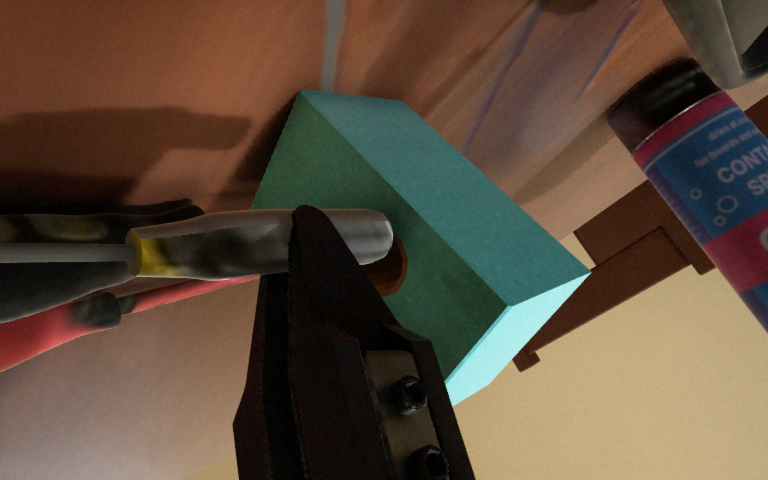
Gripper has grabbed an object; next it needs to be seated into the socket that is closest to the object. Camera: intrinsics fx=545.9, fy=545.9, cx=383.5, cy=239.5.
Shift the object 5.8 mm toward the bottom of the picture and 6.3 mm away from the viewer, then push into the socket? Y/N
No. Tilt the object's back end 5 degrees toward the bottom of the picture and 3 degrees toward the viewer, pivoting on its leading end. Then make that move, and push it straight in.
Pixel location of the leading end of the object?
[379, 235]
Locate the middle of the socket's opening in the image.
[379, 260]
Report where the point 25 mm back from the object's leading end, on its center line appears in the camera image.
[291, 239]
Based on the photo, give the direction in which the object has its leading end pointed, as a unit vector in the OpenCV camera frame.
[0.71, -0.04, 0.71]
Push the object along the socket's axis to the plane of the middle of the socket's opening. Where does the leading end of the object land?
[393, 233]
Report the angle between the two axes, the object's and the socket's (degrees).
6
